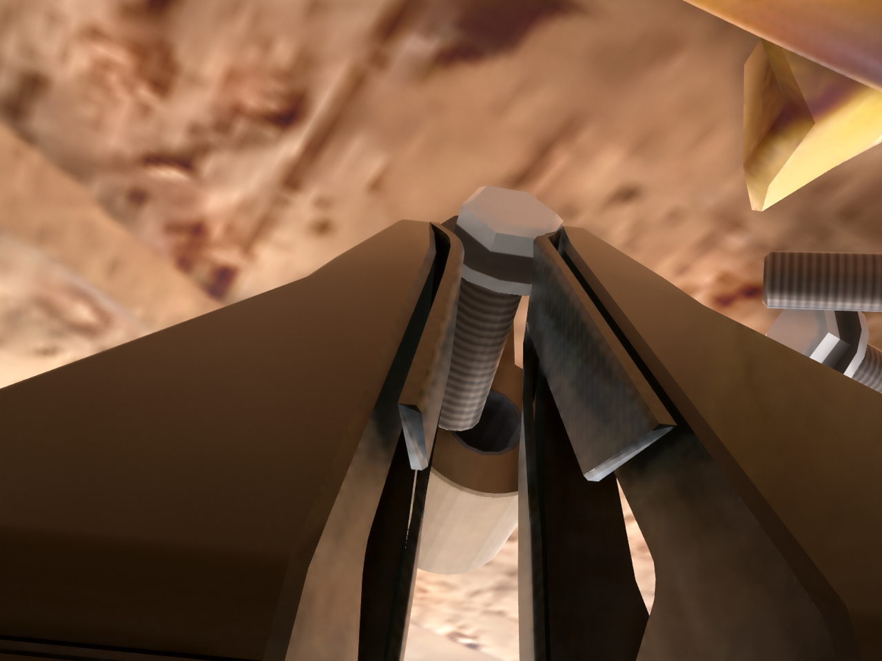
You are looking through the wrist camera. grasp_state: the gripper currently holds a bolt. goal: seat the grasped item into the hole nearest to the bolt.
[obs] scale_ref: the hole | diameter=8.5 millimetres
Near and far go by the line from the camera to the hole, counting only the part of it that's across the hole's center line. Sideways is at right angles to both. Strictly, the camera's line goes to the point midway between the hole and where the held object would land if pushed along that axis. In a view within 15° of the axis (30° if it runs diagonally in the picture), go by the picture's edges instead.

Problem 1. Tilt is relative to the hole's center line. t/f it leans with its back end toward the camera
false
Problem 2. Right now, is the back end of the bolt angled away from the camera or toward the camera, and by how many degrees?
Away from the camera, 18 degrees
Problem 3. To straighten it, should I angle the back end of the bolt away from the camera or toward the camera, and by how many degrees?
Toward the camera, 18 degrees
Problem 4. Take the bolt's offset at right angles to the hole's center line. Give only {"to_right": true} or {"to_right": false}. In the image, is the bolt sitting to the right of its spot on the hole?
{"to_right": false}
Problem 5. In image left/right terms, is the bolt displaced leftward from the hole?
Yes
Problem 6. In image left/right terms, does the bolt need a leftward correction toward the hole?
No
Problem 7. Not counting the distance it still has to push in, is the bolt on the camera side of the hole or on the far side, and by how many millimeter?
On the camera side, 4 mm.
